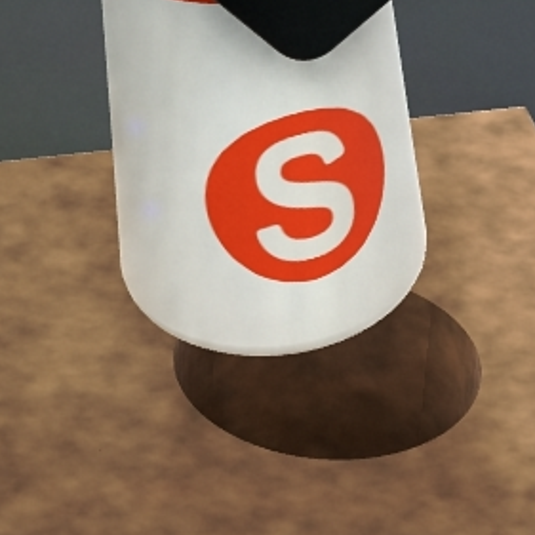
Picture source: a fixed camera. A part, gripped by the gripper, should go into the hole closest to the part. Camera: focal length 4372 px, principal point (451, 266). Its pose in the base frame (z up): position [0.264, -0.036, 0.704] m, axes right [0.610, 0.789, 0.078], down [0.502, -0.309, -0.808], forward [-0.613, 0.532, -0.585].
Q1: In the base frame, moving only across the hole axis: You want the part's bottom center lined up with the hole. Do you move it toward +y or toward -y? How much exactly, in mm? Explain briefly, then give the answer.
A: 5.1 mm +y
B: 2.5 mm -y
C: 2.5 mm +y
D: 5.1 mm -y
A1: Move to the right ≈ 6.5 mm, along [0.62, 0.78, 0.00]
Move further from the camera ≈ 0.1 mm, along [-0.78, 0.62, 0.00]
y: 6.5 × 0.78 + 0.1 × 0.62 = 5.1 mm
So: A
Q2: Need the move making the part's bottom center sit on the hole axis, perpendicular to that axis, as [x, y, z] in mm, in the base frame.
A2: [3.9, 5.1, 0.0]
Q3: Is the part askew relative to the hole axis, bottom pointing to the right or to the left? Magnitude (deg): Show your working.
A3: Bottom at (275, 268)
30 mm back along its center line: (251, 48)
If it were straight, that would be at (291, 38)
The difference has a component of 38.5 px to the left
At about 9.5 px/mm, that's 38.5 / 9.5 = 4.1 mm
Its back end leans asin(4.1 / 30) = 8° that way, so its bottom points to the right
So: right, 8°
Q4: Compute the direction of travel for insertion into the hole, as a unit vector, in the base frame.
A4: [0.00, 0.00, -1.00]
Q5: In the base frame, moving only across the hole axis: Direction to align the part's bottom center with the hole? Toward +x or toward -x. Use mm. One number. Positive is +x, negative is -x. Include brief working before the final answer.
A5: Move to the right ≈ 6.5 mm, along [0.62, 0.78, 0.00]
Move further from the camera ≈ 0.1 mm, along [-0.78, 0.62, 0.00]
x: 6.5 × 0.62 + 0.1 × -0.78 = 4.0 mm
So: 4.0
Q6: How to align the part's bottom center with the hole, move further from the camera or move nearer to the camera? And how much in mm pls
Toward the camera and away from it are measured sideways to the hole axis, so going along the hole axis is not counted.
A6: further, 0.1 mm
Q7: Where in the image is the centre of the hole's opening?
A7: (327, 363)
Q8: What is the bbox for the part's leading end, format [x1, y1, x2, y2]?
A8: [128, 175, 423, 365]
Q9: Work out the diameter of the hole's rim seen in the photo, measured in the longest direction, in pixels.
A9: 308 px
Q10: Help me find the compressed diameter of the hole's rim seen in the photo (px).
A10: 185 px
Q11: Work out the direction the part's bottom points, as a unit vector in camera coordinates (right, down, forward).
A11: [0.06, 0.77, 0.64]
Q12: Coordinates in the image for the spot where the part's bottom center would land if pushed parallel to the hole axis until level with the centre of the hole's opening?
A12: (269, 360)
